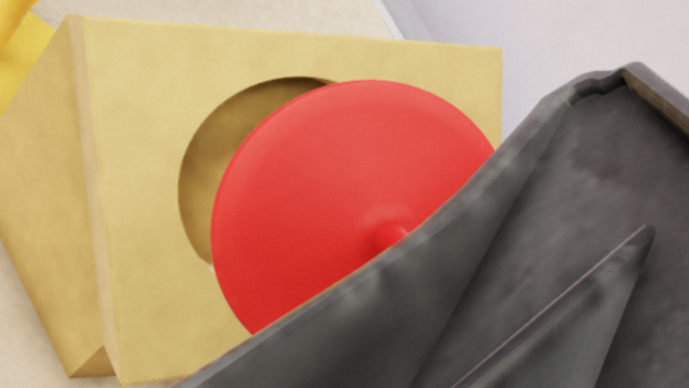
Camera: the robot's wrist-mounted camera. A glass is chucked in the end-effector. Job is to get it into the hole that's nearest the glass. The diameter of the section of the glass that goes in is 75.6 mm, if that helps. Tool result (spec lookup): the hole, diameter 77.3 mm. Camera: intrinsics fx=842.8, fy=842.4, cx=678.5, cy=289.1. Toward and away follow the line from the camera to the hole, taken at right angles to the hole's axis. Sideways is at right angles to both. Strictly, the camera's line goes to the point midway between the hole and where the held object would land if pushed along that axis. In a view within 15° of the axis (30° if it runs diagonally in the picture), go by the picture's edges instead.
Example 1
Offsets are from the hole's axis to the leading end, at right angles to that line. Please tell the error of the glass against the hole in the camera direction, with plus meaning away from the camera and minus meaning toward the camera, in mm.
-9.8 mm

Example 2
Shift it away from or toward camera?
Away
